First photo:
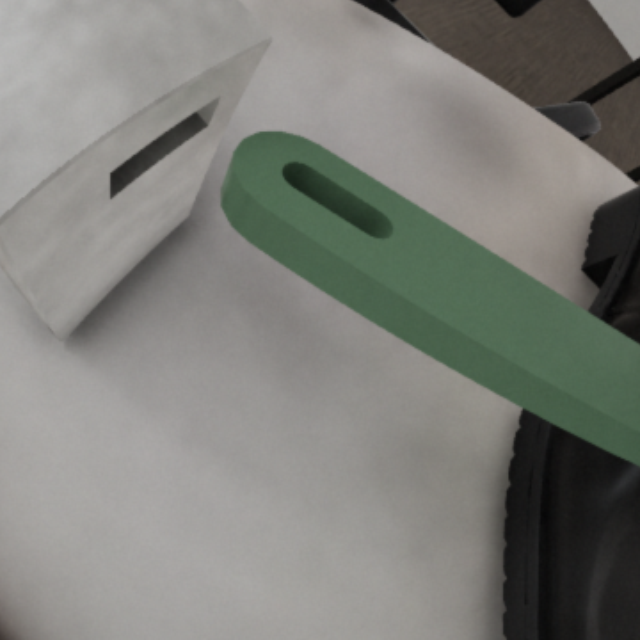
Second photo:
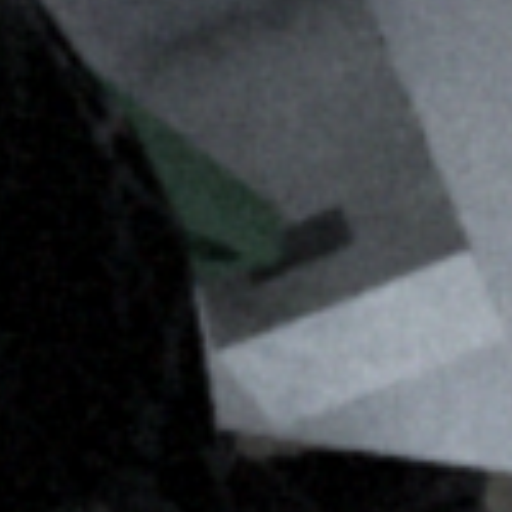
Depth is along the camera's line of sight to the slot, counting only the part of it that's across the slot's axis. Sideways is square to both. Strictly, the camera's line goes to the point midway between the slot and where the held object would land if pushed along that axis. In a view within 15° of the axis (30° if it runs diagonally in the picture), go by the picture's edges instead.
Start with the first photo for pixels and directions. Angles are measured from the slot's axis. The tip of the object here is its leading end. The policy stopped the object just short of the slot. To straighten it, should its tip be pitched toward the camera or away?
Its tip should be pitched toward the camera.

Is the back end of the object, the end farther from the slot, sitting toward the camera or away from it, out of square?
Toward the camera

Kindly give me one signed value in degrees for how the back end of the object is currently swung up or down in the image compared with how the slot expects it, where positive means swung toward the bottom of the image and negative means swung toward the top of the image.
-13°

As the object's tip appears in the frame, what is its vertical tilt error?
Tip tilted down

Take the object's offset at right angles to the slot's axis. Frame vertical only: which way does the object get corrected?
Toward the bottom
